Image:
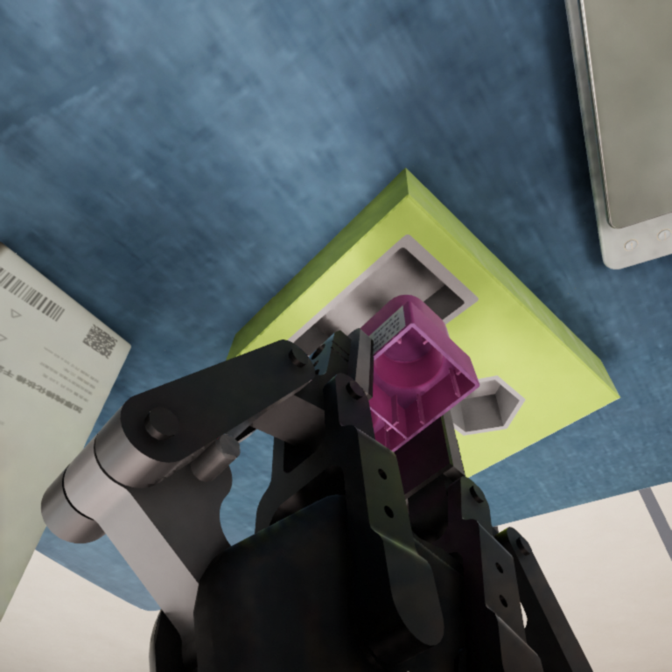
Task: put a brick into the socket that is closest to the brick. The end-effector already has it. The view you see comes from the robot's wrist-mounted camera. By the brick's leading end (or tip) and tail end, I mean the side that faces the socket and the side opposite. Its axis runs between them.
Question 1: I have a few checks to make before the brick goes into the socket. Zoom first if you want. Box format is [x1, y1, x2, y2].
[230, 100, 610, 480]
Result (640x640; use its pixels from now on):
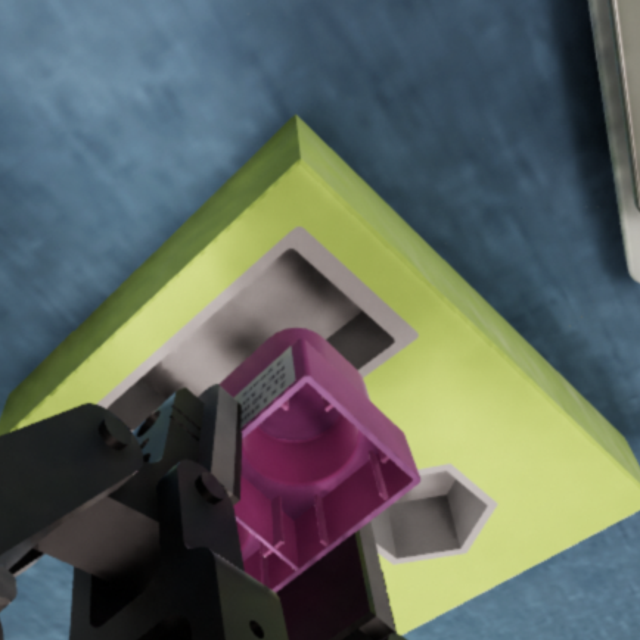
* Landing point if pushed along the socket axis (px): [246, 378]
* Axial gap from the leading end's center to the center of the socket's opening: 22.5 mm
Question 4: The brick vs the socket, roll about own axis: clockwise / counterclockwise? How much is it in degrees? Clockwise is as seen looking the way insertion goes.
0 degrees
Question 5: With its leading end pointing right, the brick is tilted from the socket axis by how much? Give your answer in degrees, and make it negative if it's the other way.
0
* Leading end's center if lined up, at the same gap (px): [243, 434]
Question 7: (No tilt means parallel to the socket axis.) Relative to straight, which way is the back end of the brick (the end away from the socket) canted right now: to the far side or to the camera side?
Camera side
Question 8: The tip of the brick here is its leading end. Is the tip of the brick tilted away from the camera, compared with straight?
Yes
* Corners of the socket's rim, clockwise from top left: [104, 410], [291, 246], [397, 341], [206, 482]
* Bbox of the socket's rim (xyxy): [104, 246, 397, 482]
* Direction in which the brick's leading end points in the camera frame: [0.07, -0.43, 0.90]
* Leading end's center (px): [245, 435]
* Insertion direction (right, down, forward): [0.07, -0.62, 0.79]
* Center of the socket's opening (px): [244, 377]
